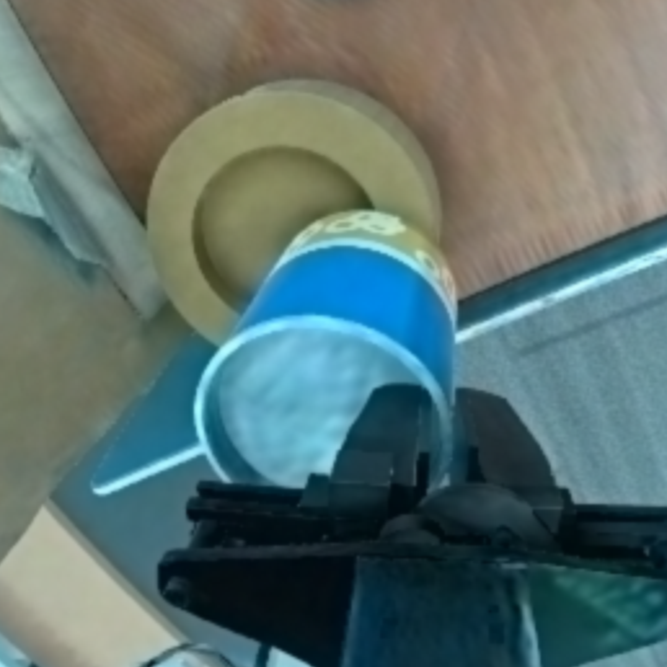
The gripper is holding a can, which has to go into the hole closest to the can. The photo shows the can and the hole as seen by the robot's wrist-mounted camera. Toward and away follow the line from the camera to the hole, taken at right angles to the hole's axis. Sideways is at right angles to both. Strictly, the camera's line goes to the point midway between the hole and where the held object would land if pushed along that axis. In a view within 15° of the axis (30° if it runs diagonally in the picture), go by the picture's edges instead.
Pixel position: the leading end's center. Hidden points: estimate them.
(365, 297)

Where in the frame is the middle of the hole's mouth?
(283, 242)

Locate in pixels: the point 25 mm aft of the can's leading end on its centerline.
(353, 332)

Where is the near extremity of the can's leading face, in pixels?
(408, 221)

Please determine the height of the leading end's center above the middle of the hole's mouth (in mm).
2.7

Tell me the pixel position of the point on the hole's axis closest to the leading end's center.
(281, 245)

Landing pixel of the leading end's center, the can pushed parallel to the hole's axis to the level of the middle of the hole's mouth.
(366, 293)

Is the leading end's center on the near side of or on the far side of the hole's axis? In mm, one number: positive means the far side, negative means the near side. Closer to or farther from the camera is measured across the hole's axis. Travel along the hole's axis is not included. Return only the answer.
3.2

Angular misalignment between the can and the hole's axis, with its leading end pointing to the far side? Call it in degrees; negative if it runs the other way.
0
